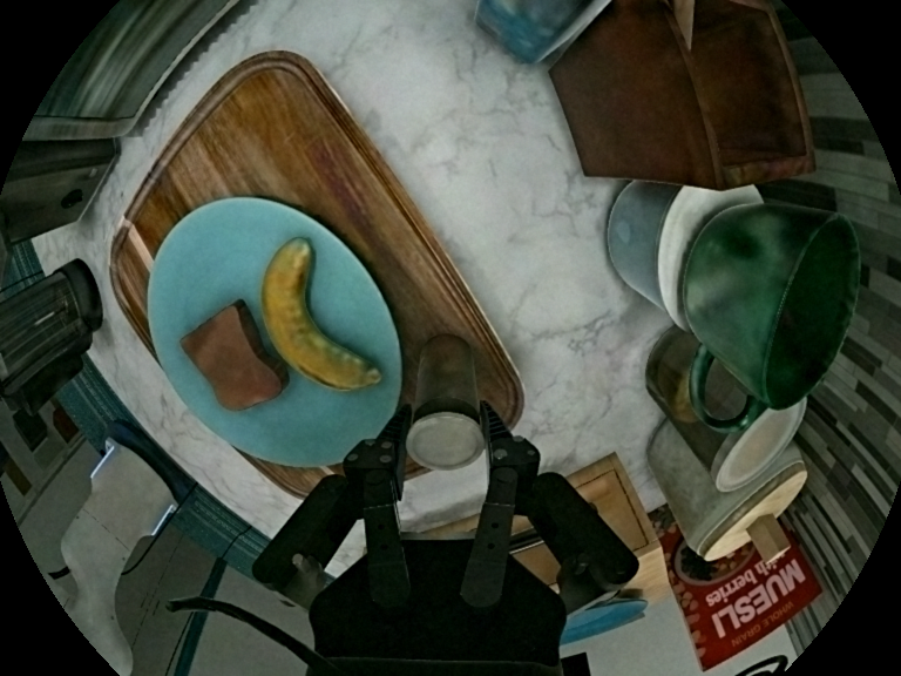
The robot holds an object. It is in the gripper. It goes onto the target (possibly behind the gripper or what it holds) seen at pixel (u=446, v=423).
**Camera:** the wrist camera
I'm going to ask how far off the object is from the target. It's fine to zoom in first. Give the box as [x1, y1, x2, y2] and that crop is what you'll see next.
[390, 360, 520, 490]
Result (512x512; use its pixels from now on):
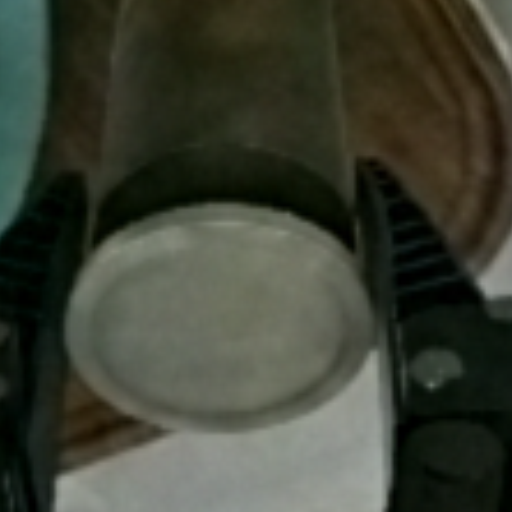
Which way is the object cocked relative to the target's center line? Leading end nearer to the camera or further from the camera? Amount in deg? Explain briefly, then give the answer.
Leading end at x=220, y=314
10 mm back along its center line: x=220, y=367
If it were straight, that would be at x=220, y=365
The difference has a component of 1.7 px further from the camera
At about 5.09 px/mm, that's 1.7 / 5.09 = 0.3 mm
Its rear end leans asin(0.3 / 10) = 2° that way, so its leading end points nearer to the camera
Answer: 2° nearer
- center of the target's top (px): x=223, y=248
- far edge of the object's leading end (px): x=220, y=410
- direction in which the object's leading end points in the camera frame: [-0.01, -0.47, 0.88]
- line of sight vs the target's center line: 41°
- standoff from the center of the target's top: 13.3 mm
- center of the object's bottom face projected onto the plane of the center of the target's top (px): x=220, y=251
